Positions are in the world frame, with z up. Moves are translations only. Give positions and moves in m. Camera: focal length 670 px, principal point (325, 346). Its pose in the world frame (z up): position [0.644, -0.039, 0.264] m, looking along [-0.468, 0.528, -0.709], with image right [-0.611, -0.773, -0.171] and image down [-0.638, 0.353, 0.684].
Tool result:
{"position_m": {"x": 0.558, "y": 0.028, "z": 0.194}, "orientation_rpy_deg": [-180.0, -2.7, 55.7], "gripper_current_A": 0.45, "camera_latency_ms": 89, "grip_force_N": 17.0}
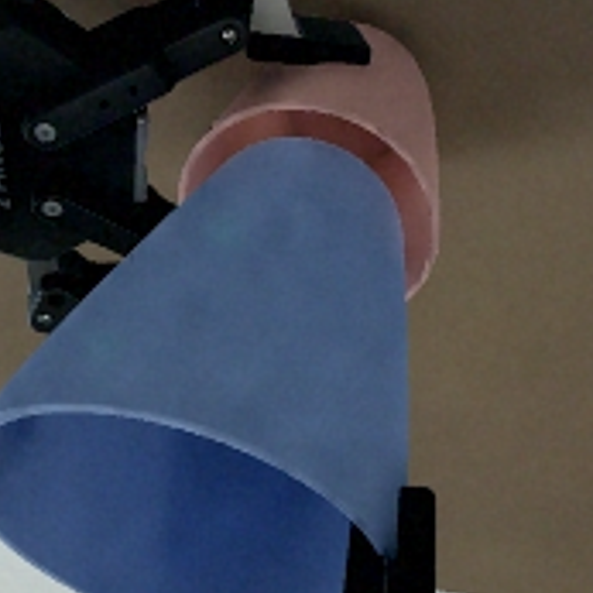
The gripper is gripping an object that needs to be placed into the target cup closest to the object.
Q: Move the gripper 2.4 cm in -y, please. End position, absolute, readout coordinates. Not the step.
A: {"x": 0.558, "y": 0.004, "z": 0.194}
